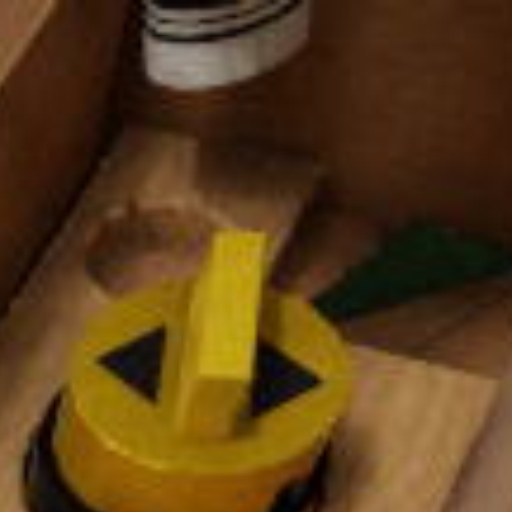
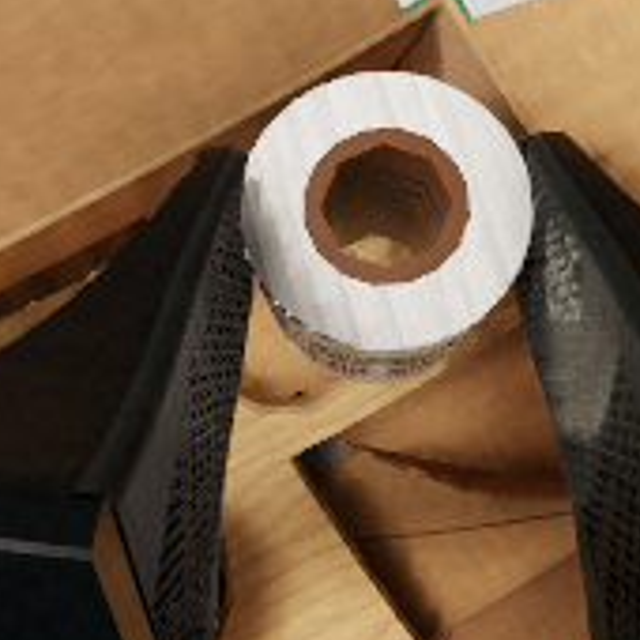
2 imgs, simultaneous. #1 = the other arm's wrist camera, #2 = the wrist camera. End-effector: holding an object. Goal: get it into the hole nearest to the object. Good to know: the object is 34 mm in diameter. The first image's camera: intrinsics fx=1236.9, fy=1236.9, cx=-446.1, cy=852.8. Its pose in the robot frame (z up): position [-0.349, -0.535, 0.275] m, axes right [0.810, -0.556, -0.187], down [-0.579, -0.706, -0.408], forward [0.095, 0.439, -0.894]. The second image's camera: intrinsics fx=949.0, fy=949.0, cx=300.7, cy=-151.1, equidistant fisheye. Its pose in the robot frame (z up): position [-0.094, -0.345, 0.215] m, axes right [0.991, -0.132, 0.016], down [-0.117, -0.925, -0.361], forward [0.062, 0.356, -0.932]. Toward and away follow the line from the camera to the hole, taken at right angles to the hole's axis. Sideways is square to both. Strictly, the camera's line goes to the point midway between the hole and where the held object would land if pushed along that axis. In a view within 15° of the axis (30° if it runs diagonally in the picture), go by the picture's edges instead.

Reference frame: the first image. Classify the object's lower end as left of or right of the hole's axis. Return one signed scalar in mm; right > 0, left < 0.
+0.8

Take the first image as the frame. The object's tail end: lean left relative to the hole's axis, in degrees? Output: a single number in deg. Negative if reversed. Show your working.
Leading end at (224,49)
10 mm back along its center line: (226,3)
If it were straight, that would be at (237,6)
The difference has a component of 11.5 px left
At about 4.69 px/mm, that's 11.5 / 4.69 = 2.5 mm
Its tail end leans asin(2.5 / 10) = 14° that way, so its leading end points right
Final answer: +14

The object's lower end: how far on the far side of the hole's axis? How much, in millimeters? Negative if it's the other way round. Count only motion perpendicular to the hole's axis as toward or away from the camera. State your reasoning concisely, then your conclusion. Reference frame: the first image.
Leading end at (224,49), hole at (160,252)
Gap along the axis ≈ 41.3 mm
Pushed straight in, it lands at (178,201)
Its miss has a component of 52.9 px away from the camera
Scale that way ≈ 2.8 px/mm
Offset = 52.9 / 2.8 = 18.9 mm
Final answer: +18.9

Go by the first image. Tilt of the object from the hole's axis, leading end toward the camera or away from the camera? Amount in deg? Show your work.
Leading end at (224,49)
10 mm back along its center line: (226,3)
If it were straight, that would be at (237,6)
The difference has a component of 3.9 px away from the camera
At about 2.95 px/mm, that's 3.9 / 2.95 = 1.3 mm
Its tail end leans asin(1.3 / 10) = 7° that way, so its leading end points toward the camera
Final answer: 7° toward
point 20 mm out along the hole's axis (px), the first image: (180,184)
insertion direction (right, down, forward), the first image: [0.19, 0.41, 0.89]
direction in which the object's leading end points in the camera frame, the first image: [0.35, 0.57, 0.74]
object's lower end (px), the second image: (376,279)
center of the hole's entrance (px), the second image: (283,320)
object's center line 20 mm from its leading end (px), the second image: (379,253)
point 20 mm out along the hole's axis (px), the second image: (282,334)
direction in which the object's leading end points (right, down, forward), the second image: [0.05, 0.60, 0.80]
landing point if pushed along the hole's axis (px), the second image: (357,263)
